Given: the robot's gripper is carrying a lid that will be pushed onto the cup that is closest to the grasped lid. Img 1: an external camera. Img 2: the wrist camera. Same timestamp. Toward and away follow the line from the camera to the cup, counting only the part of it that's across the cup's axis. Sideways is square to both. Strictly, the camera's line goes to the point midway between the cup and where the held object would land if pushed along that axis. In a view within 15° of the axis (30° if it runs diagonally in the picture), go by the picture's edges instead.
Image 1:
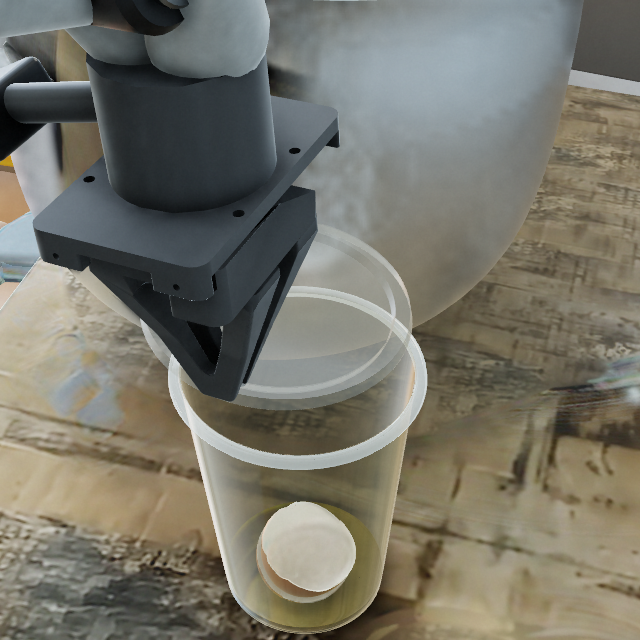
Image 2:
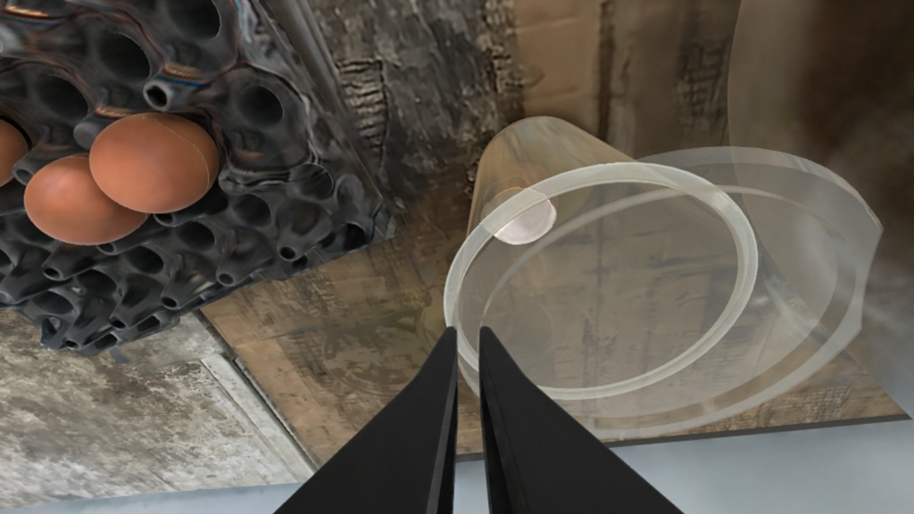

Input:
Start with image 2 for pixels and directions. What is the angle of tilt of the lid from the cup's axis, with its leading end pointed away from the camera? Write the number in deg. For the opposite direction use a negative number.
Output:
-3.1
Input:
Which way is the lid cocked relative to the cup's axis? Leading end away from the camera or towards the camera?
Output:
towards
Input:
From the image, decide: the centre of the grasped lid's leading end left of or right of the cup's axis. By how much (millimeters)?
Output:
right, 11.0 mm
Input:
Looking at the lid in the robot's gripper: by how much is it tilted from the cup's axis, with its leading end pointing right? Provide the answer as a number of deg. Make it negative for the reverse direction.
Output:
2.2
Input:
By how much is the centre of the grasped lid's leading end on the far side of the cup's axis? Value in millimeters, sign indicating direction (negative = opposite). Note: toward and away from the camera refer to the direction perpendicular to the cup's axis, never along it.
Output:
-8.5
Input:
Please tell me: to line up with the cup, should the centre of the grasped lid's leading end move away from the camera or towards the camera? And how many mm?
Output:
away, 8.5 mm
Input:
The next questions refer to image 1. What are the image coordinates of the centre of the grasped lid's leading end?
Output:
(277, 310)
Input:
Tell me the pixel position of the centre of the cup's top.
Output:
(297, 367)
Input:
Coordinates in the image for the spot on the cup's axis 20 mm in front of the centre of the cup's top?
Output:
(298, 331)
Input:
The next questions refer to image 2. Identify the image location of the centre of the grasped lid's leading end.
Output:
(643, 330)
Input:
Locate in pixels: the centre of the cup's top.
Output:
(594, 310)
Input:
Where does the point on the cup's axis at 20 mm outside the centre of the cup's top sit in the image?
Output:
(612, 353)
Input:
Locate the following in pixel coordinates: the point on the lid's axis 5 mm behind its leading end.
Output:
(649, 343)
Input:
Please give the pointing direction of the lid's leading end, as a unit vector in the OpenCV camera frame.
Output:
[0.01, -0.63, 0.78]
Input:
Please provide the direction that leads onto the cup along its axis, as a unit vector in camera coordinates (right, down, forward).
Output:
[0.01, -0.57, 0.82]
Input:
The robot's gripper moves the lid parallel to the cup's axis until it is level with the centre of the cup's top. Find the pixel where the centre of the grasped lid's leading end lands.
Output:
(617, 282)
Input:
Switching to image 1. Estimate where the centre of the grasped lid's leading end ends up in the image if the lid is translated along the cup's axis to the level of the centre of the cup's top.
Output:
(276, 349)
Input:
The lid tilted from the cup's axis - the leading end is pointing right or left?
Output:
left
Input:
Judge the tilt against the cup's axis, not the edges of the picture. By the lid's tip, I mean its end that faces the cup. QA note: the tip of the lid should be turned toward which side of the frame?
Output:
Right
